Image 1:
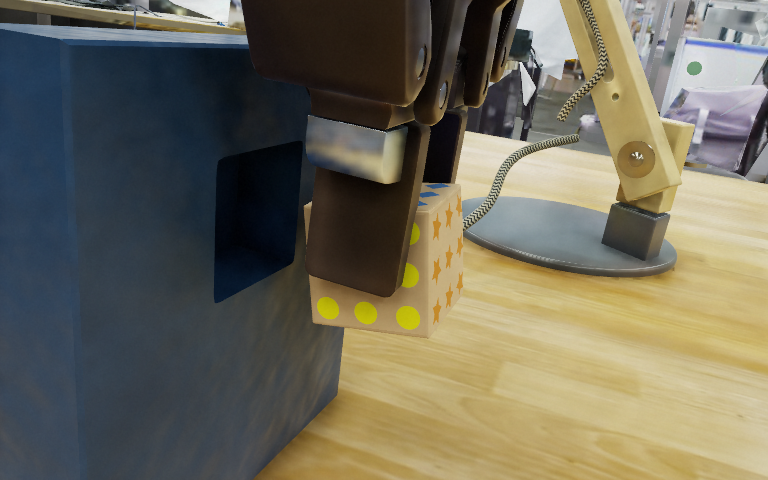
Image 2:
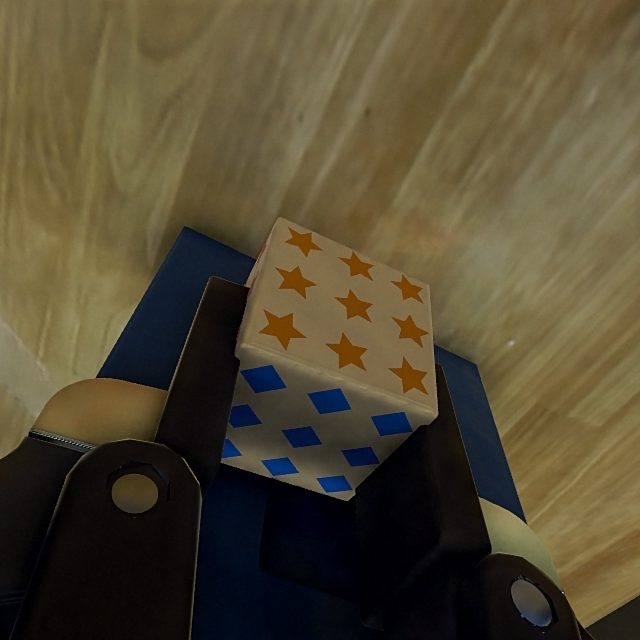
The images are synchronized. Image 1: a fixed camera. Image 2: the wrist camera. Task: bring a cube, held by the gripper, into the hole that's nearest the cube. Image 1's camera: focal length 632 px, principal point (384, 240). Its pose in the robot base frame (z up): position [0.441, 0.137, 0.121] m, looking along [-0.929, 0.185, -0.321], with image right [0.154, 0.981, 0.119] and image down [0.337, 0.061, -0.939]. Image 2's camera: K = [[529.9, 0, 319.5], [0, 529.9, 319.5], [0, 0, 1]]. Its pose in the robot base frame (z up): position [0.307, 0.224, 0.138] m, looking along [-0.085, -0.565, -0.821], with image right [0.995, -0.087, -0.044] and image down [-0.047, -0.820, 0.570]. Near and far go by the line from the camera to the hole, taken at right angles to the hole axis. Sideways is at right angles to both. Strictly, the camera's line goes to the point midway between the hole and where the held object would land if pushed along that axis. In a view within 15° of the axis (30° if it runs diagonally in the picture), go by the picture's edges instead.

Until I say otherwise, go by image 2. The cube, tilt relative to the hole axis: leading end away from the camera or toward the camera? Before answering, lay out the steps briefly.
If it were straight, the cube would be seen about 48° from end-on
It's seen about 39° from end-on
Its back end leans 48 - 39 = 9° toward the camera, so its leading end points away from the camera
So: away
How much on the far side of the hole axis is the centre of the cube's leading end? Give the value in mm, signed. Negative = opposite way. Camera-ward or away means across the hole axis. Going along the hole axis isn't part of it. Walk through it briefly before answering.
Image 2: leading end at (280, 410), hole at (345, 515)
Image 1: leading end at (332, 247), hole at (260, 217)
Let g be the gap along the axis, d the offset away from image 2's camera, and s the offset to the right in image 2
s ≈ -22.0 mm
In image 2 it looks 4.3 mm out along the axis: 0.7 g + 0.7 d + 0.1 s = 4.3
In image 1 it looks 2.7 mm across the axis (down is positive): 0.99 d - 0.1 s = 2.7
Solving: g = 8.8 mm, d = 0.5 mm
So: 0.5
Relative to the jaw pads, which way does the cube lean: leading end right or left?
left
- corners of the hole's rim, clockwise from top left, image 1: (217, 158), (303, 139), (294, 262), (212, 306)
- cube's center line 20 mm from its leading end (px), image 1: (406, 253)
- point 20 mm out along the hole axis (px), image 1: (338, 238)
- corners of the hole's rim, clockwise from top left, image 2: (277, 423), (409, 476), (427, 625), (256, 570)
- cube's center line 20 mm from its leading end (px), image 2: (325, 348)
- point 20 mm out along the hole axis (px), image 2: (403, 454)
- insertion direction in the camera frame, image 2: [-0.47, 0.71, 0.52]
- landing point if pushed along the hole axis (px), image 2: (261, 438)
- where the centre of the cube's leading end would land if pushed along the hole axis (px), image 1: (301, 239)
